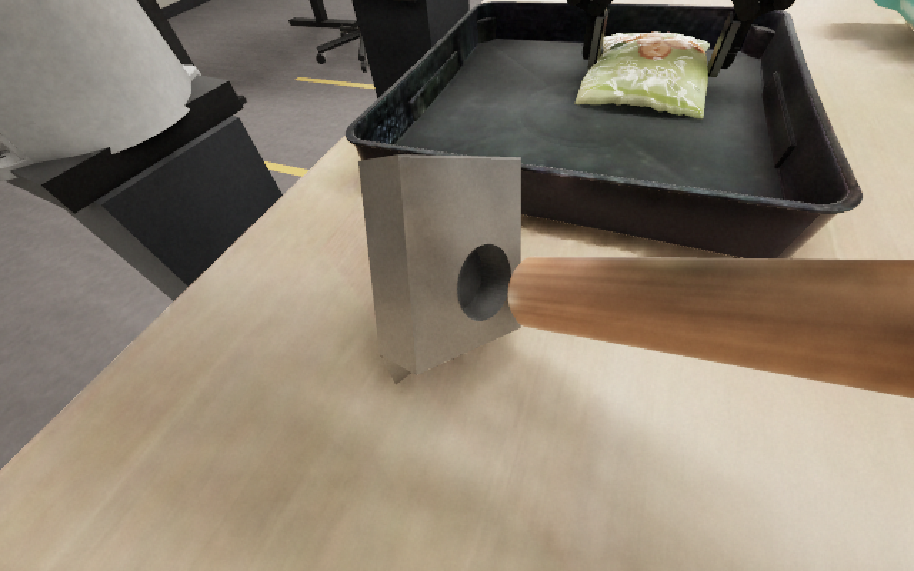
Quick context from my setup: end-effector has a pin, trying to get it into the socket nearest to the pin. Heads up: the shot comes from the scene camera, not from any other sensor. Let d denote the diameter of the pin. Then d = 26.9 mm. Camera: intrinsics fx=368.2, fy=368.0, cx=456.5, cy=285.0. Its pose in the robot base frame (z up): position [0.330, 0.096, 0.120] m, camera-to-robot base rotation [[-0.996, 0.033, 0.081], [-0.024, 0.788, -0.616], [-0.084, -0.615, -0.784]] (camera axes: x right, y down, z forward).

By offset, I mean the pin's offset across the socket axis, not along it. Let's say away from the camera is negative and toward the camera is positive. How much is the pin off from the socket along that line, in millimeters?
-9 mm

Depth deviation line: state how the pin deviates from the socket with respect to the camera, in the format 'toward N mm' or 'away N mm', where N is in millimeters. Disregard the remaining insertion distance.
away 9 mm

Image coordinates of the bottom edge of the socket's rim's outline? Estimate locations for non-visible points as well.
x=477, y=321

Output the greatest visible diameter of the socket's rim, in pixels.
78 px

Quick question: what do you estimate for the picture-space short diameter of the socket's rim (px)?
52 px

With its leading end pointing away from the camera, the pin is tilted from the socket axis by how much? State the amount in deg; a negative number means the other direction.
+1

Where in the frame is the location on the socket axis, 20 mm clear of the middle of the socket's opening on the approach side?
x=527, y=291

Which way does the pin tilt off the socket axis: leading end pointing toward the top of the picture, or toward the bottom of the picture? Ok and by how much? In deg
Down, 5°

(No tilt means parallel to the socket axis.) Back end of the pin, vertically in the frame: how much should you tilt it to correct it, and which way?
5°, down

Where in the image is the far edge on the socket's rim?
x=509, y=288

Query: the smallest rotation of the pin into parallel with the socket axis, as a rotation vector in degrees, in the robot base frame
[-4, -3, -3]

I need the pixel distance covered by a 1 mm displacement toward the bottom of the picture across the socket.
2.5

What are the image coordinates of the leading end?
x=528, y=291

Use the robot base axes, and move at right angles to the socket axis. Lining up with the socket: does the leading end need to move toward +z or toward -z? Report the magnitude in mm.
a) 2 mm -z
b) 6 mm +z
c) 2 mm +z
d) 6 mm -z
b

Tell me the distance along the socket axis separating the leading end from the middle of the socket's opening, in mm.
14 mm

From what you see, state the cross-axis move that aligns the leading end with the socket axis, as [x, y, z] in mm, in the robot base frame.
[5.7, 3.1, 5.9]

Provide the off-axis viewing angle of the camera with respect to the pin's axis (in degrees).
54°

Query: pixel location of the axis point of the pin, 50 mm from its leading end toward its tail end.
x=672, y=305

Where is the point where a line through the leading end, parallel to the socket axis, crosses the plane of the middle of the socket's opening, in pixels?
x=500, y=285

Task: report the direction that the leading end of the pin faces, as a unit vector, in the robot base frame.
[0.73, -0.49, -0.48]

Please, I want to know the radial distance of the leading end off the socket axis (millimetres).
9 mm
